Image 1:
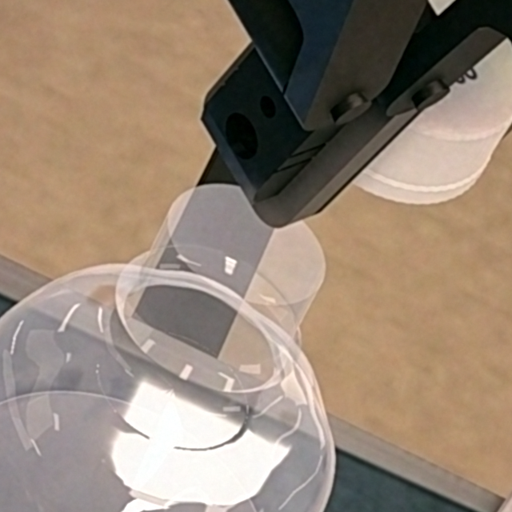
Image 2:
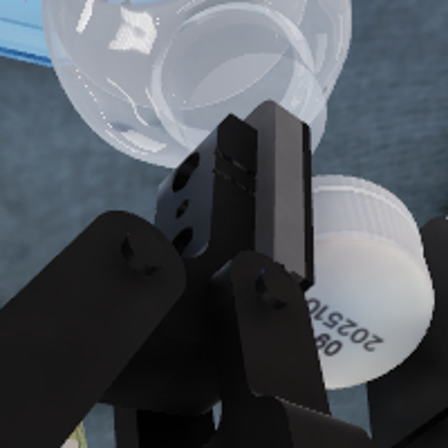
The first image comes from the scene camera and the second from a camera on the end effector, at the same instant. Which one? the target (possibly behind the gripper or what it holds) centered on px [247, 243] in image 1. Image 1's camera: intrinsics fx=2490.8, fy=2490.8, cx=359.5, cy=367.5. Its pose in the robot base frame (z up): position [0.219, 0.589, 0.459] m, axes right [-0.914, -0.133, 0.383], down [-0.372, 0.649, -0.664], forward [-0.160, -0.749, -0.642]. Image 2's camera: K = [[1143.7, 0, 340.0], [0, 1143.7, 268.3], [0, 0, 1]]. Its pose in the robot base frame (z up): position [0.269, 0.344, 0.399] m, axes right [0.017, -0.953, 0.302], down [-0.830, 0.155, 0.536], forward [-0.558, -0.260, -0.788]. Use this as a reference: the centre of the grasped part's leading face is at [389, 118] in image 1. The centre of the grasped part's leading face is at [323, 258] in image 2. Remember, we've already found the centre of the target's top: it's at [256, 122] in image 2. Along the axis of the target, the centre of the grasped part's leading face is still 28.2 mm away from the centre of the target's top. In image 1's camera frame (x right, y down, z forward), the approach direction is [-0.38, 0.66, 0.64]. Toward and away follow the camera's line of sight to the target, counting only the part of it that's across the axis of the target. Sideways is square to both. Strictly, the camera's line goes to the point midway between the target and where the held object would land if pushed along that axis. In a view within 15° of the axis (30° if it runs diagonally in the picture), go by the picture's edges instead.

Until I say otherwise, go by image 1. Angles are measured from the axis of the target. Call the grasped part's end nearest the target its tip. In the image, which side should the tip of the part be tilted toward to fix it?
Right

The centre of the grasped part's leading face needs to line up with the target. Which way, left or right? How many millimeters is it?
left, 9.8 mm

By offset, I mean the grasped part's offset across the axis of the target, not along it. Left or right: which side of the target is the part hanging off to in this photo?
right

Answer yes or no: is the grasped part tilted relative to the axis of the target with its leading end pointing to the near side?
no

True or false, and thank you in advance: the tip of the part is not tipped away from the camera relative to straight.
False

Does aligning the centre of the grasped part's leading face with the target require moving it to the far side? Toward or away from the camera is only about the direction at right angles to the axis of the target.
no

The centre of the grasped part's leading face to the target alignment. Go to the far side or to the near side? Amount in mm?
near side, 5.0 mm
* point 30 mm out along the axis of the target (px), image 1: [323, 94]
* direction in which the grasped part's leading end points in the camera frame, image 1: [-0.39, 0.54, 0.75]
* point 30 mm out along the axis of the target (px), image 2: [305, 210]
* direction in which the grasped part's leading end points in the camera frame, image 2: [-0.15, -0.58, 0.80]
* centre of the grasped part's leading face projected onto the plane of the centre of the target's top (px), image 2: [277, 173]
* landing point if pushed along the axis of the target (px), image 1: [315, 255]
